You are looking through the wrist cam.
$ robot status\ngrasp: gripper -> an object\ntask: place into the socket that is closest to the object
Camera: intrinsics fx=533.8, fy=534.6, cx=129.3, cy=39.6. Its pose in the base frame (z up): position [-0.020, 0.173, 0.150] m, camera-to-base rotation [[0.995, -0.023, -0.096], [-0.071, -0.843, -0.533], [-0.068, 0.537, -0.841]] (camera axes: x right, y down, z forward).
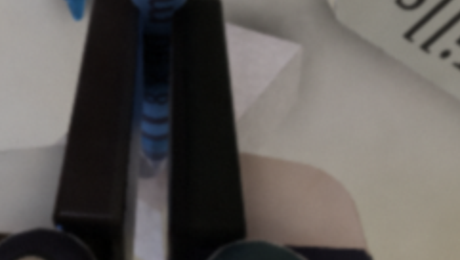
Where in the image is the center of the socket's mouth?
x=146, y=163
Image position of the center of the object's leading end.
x=156, y=164
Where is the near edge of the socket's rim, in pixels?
x=147, y=178
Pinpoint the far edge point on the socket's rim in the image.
x=145, y=148
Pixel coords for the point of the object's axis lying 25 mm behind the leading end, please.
x=157, y=104
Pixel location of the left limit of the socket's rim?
x=125, y=164
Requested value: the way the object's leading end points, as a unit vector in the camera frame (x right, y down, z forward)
[0.03, 0.62, 0.78]
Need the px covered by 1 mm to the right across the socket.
4.5
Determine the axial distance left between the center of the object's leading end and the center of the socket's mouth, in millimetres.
0.2
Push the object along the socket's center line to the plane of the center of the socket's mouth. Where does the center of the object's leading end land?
x=156, y=164
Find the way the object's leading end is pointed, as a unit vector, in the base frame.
[-0.06, -0.94, -0.32]
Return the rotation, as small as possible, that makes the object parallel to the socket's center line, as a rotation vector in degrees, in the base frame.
[-19, 0, 3]
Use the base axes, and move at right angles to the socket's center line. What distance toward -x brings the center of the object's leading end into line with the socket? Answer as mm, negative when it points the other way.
2.3
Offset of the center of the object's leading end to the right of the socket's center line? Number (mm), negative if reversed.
2.2
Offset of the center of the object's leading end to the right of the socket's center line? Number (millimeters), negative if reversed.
2.2
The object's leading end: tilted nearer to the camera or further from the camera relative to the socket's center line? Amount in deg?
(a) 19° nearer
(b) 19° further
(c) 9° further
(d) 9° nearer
b
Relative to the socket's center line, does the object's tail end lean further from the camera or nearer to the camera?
nearer
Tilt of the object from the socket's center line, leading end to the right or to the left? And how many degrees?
2° left
